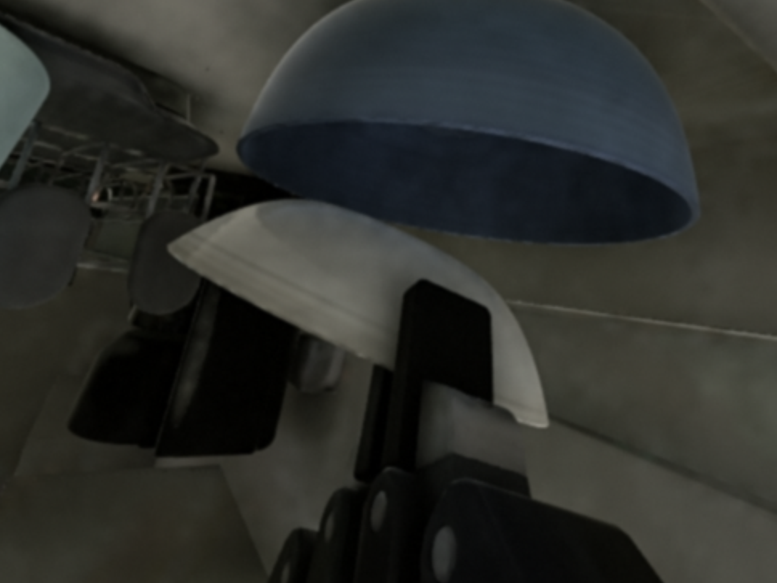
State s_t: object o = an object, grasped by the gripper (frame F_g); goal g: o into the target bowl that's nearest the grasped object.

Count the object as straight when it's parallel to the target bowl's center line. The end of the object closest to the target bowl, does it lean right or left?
It leans right.

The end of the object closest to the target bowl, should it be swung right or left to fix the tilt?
It should be swung left.

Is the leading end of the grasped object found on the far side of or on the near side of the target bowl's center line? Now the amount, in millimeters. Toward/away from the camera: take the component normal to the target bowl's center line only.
Unclear from this view: probably between 12.0 mm to the near side and 1.0 mm to the far side. I'd look again from closer, or from another side.

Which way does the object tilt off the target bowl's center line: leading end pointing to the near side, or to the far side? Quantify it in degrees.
far side, 3.2°

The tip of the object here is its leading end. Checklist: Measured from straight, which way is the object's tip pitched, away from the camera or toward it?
The tip is pitched 3.2° away from the camera.

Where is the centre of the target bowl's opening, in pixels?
(452, 204)

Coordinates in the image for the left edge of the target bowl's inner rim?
(256, 172)

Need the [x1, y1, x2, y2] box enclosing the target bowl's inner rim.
[243, 123, 691, 244]

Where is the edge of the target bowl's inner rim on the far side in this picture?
(441, 232)

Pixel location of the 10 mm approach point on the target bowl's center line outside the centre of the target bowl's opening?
(449, 228)

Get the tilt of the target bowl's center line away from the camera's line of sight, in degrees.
78.1°

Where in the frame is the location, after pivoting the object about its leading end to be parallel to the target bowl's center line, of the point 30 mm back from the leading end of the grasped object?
(382, 324)

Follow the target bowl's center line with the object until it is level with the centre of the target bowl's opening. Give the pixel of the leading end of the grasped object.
(405, 193)

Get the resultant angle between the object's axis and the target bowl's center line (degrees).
14.8°
